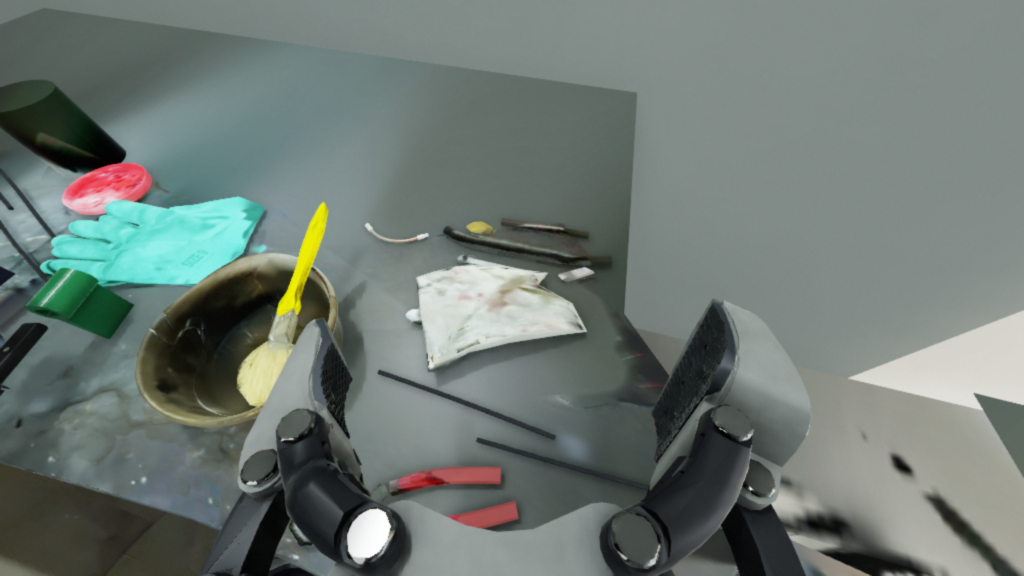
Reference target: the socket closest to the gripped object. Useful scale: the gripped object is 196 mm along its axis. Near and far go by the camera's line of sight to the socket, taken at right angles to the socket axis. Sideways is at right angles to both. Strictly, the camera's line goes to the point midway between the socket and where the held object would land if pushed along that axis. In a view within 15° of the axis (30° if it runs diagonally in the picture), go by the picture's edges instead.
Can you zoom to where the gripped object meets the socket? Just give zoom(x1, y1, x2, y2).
zoom(0, 290, 100, 390)
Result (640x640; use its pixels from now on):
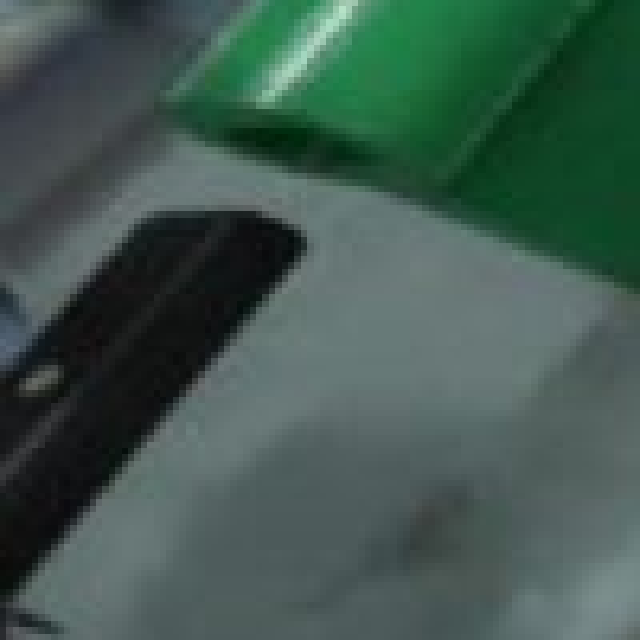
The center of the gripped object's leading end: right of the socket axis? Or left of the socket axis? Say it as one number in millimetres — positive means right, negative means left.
-0.2
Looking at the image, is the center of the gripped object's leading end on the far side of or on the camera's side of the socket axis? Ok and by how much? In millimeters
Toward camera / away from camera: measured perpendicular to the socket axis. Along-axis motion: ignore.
Hard to tell from this view: probably between 11.0 mm to the camera's side and 3.0 mm to the far side. A closer look or another angle would help.
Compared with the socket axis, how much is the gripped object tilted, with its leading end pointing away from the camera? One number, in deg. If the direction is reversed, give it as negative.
1.2
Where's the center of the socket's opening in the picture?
(303, 147)
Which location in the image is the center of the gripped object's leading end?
(240, 217)
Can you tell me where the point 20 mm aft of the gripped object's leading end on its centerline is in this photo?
(137, 335)
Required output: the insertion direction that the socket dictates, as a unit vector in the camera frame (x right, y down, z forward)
[0.01, -0.84, 0.55]
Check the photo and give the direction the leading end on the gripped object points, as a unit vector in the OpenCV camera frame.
[0.00, -0.83, 0.56]
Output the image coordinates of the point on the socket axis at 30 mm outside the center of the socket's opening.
(153, 321)
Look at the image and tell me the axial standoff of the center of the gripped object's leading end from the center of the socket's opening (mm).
12.4
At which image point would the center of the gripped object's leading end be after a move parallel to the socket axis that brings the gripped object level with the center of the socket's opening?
(301, 147)
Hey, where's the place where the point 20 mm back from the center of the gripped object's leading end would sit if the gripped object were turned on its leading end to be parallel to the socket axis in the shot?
(138, 336)
